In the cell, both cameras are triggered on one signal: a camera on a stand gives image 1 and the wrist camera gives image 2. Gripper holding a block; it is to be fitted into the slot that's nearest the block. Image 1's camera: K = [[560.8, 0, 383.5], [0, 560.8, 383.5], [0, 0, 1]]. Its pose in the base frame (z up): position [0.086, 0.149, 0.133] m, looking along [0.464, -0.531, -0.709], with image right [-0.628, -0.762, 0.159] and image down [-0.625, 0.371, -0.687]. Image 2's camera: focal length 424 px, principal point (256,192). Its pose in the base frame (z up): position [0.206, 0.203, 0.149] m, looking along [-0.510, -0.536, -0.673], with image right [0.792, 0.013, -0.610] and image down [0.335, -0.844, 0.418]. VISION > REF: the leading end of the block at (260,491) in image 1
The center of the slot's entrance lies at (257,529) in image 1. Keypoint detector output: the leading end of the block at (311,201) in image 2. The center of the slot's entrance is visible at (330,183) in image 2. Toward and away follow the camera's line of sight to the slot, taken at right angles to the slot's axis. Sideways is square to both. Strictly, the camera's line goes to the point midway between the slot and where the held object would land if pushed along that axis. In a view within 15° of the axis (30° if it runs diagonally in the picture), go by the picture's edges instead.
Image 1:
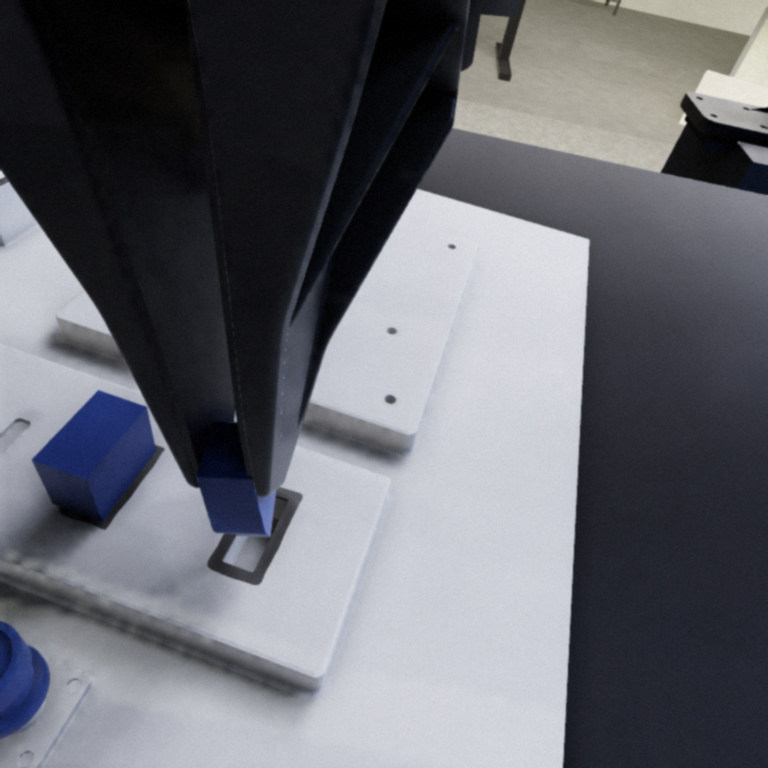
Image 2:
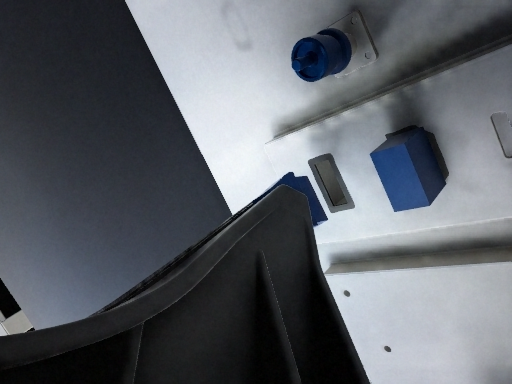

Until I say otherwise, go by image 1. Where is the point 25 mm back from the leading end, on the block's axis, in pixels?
(229,451)
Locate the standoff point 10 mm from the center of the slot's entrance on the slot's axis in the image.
(257,505)
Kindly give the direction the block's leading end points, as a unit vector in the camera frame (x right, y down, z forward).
[0.01, 0.44, 0.90]
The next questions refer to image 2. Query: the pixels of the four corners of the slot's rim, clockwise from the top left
(313,164), (328,159), (348,203), (333,206)
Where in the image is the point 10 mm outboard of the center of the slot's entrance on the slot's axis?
(318,194)
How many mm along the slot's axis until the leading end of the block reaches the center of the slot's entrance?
14.8 mm
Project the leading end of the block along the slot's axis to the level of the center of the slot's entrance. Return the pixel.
(330,185)
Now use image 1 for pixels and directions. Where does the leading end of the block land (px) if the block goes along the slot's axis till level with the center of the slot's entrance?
(260,527)
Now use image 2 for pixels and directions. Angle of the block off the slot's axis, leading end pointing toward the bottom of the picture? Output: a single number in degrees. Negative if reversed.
17
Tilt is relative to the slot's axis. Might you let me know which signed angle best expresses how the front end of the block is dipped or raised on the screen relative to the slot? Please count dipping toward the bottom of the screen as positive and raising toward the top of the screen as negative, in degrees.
+17°
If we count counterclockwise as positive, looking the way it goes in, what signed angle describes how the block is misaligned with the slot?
16°
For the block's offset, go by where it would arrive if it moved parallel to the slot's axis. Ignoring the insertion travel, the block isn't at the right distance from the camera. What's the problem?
It's too far from the camera.
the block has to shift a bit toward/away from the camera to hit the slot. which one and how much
toward, 0.6 mm
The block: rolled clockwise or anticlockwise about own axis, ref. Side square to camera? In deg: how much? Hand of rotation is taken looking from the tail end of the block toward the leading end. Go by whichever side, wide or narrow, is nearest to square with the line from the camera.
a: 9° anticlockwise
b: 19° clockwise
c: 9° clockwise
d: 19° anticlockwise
d
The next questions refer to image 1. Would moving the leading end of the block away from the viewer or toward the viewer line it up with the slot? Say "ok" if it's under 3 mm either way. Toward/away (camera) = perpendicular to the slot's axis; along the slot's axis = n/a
ok
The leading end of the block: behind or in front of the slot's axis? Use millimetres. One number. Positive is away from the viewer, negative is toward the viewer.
0.4
